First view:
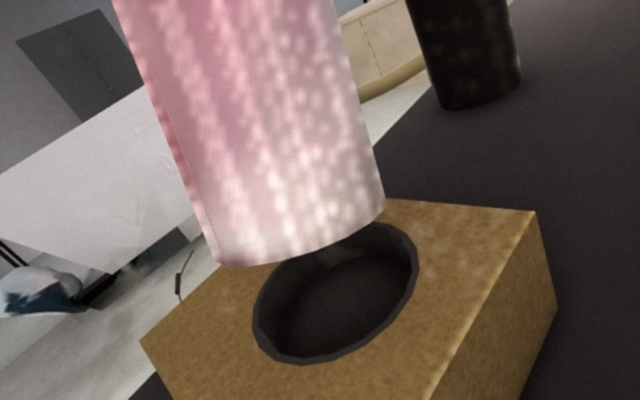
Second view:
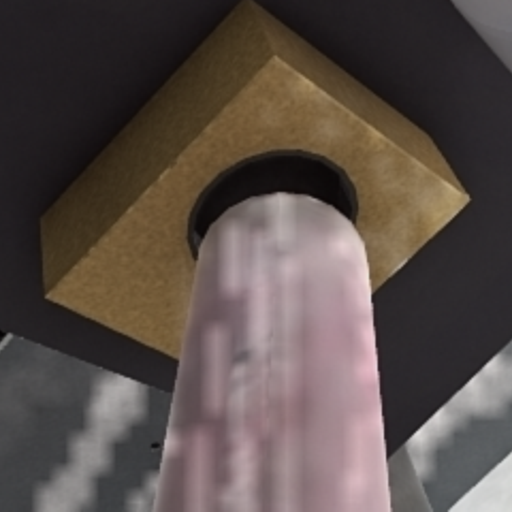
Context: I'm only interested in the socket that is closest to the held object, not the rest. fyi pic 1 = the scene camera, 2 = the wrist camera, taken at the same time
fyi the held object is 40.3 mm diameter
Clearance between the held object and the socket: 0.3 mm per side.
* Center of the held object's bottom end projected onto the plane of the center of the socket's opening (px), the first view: [331, 274]
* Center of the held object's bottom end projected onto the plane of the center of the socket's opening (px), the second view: [266, 222]

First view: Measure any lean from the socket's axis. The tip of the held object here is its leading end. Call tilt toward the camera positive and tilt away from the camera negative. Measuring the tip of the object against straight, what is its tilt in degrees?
+11°

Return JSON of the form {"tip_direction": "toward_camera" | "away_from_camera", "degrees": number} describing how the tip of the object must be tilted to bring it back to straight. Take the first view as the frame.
{"tip_direction": "away_from_camera", "degrees": 11}
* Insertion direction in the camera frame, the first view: [0.45, 0.78, 0.44]

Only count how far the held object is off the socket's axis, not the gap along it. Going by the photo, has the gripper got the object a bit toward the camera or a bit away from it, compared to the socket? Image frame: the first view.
A bit away from the camera, 1.8 mm.

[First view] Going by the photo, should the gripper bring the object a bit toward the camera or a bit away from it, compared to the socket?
A bit toward the camera, 1.8 mm.
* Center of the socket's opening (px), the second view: [274, 222]
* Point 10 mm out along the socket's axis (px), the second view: [283, 247]

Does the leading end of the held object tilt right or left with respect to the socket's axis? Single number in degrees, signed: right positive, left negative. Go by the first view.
-13

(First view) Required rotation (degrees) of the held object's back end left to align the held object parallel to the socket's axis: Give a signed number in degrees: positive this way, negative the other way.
13
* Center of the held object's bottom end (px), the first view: [299, 222]
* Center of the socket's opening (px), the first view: [330, 280]
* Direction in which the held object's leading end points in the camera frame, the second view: [-0.02, -0.40, 0.92]
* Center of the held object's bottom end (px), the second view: [282, 267]
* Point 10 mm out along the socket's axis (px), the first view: [311, 251]

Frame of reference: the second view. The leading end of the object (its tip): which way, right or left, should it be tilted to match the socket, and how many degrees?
Left, 12°
